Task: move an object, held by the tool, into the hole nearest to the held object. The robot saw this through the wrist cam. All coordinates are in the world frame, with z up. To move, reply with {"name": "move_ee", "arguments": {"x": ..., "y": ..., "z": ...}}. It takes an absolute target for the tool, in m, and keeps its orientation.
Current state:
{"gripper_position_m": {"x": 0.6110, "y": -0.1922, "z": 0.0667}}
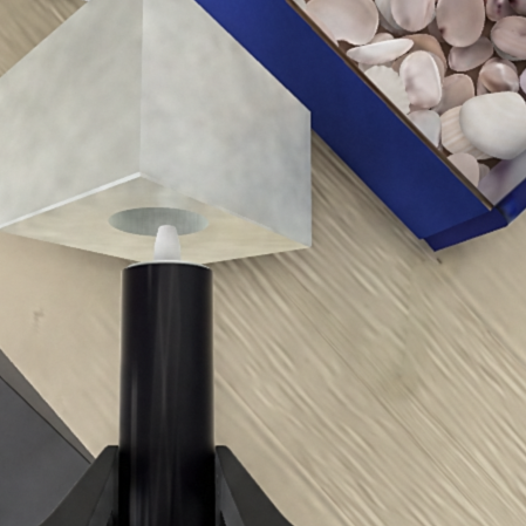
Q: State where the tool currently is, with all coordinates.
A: {"x": 0.6110, "y": -0.1922, "z": 0.0667}
